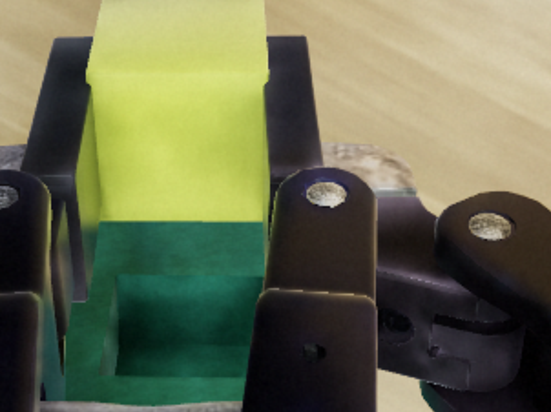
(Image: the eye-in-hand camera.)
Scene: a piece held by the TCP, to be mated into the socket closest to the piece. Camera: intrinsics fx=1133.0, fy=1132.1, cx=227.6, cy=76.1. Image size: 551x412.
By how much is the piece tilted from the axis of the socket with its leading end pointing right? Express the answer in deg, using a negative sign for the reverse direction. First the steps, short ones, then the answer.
Leading end at [183, 175]
20 mm back along its center line: [181, 67]
If it were straight, that would be at [181, 63]
The difference has a component of 0.5 px left
At about 6.51 px/mm, that's 0.5 / 6.51 = 0.1 mm
Its rear end leans asin(0.1 / 20) = 0° that way
So: 0
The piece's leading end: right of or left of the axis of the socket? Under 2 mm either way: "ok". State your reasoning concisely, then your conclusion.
Leading end at [183, 175], socket at [187, 323]
Gap along the axis ≈ 26.0 mm
Pushed straight in, it lands at [185, 304]
Its miss has a component of 2.2 px left
Scale that way ≈ 5.88 px/mm
Offset = 2.2 / 5.88 = 0.4 mm
So: ok
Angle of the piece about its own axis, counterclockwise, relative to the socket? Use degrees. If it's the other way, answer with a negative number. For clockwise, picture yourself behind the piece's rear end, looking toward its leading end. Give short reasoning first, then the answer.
Across its leading end, its midline runs from [103, 174] to [263, 175]
Matched to the socket, that would run from [103, 174] to [263, 176]
So it's rolled about 1° counterclockwise
So: +1
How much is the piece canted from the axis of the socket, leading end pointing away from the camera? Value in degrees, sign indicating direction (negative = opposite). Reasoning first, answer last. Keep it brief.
Leading end at [183, 175]
20 mm back along its center line: [181, 67]
If it were straight, that would be at [181, 63]
The difference has a component of 3.1 px closer to the camera
At about 2.83 px/mm, that's 3.1 / 2.83 = 1.1 mm
Its rear end leans asin(1.1 / 20) = 3° that way, so its leading end points farther from the camera
So: +3
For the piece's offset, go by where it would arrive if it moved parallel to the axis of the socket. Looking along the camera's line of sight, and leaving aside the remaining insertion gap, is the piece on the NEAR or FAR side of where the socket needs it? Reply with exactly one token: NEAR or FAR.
FAR
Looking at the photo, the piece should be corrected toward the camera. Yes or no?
Yes
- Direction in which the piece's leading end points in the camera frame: [0.00, 0.87, 0.49]
